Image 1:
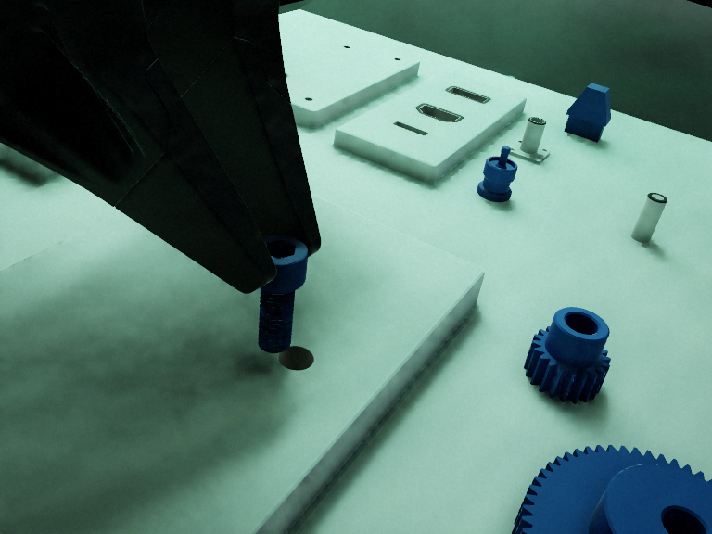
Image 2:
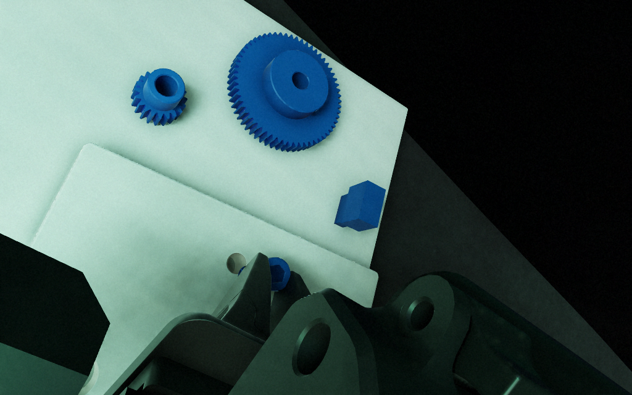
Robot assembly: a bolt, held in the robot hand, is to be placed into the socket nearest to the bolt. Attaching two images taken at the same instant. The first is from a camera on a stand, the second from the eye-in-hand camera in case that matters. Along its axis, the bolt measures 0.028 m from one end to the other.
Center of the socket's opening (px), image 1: (296,357)
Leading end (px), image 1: (274,343)
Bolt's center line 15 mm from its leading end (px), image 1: (277,295)
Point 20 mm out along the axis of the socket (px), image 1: (304,295)
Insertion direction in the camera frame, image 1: [-0.14, 0.82, 0.56]
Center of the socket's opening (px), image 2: (236,263)
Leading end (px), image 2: (246,275)
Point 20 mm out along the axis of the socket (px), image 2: (254,259)
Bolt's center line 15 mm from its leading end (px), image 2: (261,274)
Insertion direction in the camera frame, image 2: [-0.50, 0.19, 0.84]
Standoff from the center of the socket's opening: 5.1 mm
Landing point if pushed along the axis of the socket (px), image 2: (242,276)
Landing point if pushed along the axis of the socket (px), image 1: (272,358)

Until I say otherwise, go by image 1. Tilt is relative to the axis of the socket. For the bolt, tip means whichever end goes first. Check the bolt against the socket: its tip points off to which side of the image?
Right

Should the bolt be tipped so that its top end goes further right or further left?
right

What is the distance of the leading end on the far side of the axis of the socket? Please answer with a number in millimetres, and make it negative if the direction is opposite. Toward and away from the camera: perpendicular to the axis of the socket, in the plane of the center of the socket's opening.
-1.4

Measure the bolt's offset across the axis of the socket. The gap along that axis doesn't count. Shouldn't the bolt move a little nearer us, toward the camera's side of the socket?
No

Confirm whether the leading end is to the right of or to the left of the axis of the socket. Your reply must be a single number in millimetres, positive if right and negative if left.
-5.8
